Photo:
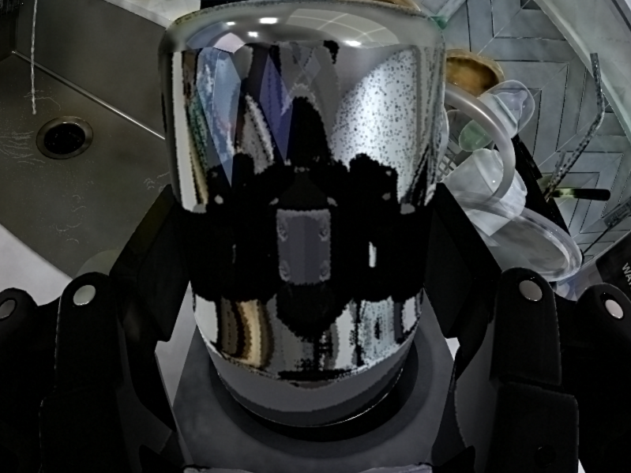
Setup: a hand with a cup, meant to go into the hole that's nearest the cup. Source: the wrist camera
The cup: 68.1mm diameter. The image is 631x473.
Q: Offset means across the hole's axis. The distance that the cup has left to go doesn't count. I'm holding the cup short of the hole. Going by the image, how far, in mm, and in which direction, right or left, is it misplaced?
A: 4.3 mm, left
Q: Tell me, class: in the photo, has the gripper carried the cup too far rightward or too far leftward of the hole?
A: It has carried it too far leftward.
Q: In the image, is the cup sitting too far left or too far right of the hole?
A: Left
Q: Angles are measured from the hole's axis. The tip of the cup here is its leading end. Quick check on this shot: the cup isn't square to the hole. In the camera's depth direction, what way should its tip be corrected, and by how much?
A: Toward the camera, 3°
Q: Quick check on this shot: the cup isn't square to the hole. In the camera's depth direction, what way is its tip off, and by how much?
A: Away from the camera, 3°
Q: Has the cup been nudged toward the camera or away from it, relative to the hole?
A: Away from it
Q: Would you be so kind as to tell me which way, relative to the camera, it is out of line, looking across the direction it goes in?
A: Away from the camera
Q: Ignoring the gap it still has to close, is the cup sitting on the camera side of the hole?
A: No
